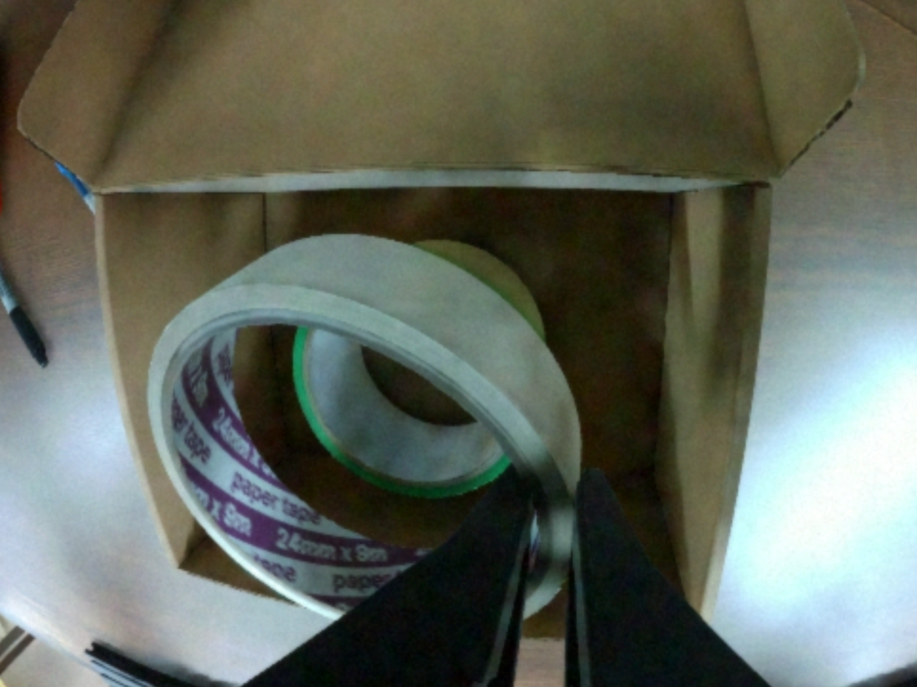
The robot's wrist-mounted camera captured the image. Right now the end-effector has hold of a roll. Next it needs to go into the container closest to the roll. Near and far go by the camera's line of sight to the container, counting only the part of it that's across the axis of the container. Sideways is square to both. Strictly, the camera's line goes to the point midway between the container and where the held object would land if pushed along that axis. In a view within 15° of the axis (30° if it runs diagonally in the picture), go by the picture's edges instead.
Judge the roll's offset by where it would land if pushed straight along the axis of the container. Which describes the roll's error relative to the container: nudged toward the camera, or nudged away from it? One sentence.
It's nudged toward the camera.

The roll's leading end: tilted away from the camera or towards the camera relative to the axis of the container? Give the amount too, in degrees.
Towards, 10.1°

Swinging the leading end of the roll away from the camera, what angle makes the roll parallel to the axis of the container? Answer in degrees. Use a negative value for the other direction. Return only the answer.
+10.1

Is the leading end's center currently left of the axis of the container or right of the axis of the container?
Right

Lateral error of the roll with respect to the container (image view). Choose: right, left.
Right
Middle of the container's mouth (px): [365, 441]
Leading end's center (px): [376, 433]
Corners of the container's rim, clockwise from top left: [100, 191], [757, 182], [694, 635], [177, 568]
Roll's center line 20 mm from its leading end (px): [343, 495]
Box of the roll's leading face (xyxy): [212, 233, 581, 563]
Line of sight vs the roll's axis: 44.5°
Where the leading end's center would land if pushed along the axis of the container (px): [395, 410]
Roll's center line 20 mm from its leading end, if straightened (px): [341, 479]
